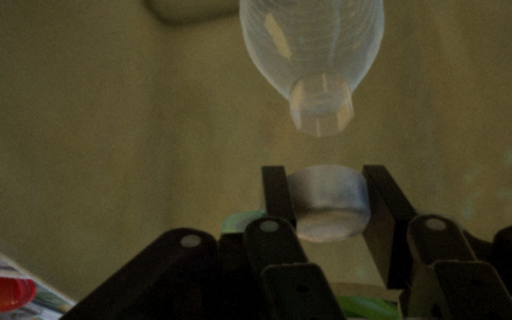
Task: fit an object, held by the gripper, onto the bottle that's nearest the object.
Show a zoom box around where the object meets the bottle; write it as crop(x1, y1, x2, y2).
crop(200, 40, 430, 270)
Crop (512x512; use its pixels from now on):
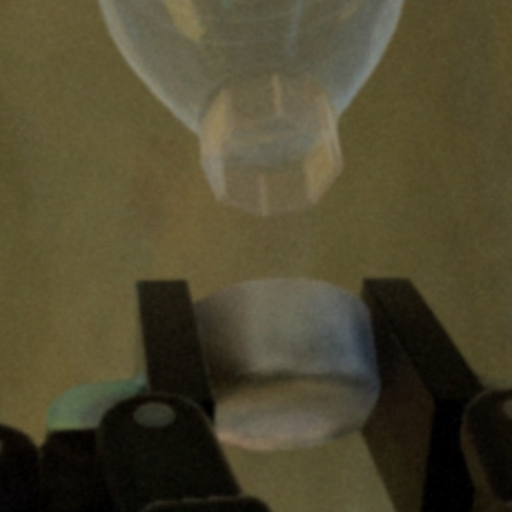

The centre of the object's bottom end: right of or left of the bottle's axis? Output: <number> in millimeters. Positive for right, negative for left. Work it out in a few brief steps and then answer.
Leading end at (272,323), bottle at (271,167)
Gap along the axis ≈ 35.3 mm
Pushed straight on, it lands at (257,158)
Its miss has a component of 13.7 px left
Scale that way ≈ 6.17 px/mm
Offset = 13.7 / 6.17 = 2.2 mm
Final answer: -2.2

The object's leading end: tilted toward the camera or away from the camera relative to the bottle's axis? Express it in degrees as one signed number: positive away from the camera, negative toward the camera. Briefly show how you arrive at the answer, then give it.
Leading end at (272,323)
10 mm back along its center line: (278,387)
If it were straight, that would be at (277,379)
The difference has a component of 9.7 px away from the camera
At about 4.43 px/mm, that's 9.7 / 4.43 = 2.2 mm
Its tail end leans asin(2.2 / 10) = 13° that way, so its leading end points toward the camera
Final answer: -13

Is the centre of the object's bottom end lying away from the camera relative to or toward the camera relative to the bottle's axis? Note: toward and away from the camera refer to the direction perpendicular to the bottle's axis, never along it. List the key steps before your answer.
Leading end at (272,323), bottle at (271,167)
Gap along the axis ≈ 35.3 mm
Pushed straight on, it lands at (257,158)
Its miss has a component of 10.4 px toward the camera
Scale that way ≈ 4.55 px/mm
Offset = 10.4 / 4.55 = 2.3 mm
Final answer: Toward

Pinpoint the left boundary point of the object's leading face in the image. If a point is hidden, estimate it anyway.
(173,332)

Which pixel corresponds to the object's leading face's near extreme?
(266,274)

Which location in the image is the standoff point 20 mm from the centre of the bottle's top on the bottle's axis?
(280,255)

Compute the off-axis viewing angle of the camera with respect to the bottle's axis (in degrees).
42

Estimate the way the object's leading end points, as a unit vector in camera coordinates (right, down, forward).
[-0.02, -0.86, 0.51]

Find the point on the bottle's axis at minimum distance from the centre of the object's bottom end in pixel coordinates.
(288,332)
